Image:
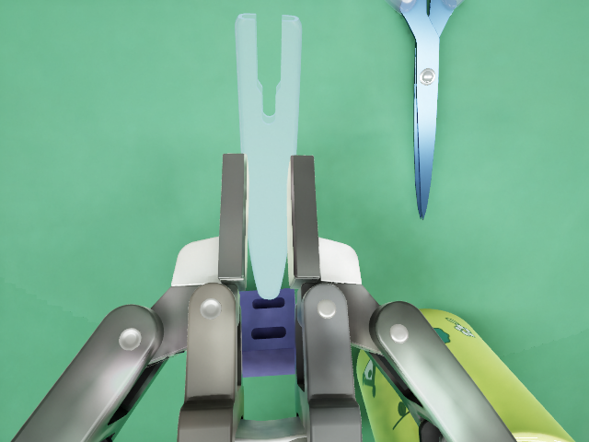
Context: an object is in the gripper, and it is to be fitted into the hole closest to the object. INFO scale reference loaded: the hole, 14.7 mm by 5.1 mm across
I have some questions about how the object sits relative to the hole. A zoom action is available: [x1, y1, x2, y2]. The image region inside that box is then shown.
[220, 200, 330, 310]
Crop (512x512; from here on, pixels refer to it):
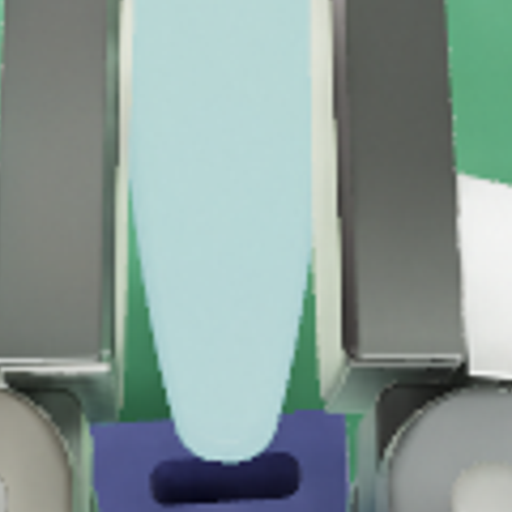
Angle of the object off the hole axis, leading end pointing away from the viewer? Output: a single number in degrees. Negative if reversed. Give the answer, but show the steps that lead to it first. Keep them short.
If it were straight, the object would be seen about 31° from end-on
It's seen about 35° from end-on
Its back end leans 35 - 31 = 4° away from the viewer, so its leading end points toward the viewer
Answer: -4
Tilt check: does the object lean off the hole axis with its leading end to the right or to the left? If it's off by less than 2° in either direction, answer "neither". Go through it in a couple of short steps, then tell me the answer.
Leading end at (226, 454)
50 mm back along its center line: (226, 73)
If it were straight, that would be at (165, 112)
The difference has a component of 67.9 px to the right
At about 13.08 px/mm, that's 67.9 / 13.08 = 5.2 mm
Its back end leans asin(5.2 / 50) = 6° that way, so its leading end points to the left
Answer: left
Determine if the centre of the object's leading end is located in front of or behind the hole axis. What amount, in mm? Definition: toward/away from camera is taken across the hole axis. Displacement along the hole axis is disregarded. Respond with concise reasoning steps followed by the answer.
Leading end at (226, 454), hole at (225, 478)
Gap along the axis ≈ 0.6 mm
Pushed straight in, it lands at (226, 457)
Its miss has a component of 20.7 px away from the viewer
Scale that way ≈ 8.99 px/mm
Offset = 20.7 / 8.99 = 2.3 mm
Answer: behind, 2.3 mm
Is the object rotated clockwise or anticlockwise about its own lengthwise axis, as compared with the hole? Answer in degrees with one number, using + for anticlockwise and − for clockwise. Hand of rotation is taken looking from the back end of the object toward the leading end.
-2
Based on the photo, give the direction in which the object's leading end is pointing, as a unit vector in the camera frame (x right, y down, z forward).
[-0.05, 0.74, 0.67]
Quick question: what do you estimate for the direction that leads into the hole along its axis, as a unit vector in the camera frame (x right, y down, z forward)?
[0.04, 0.68, 0.74]
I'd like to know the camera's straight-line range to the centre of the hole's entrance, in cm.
16.6 cm
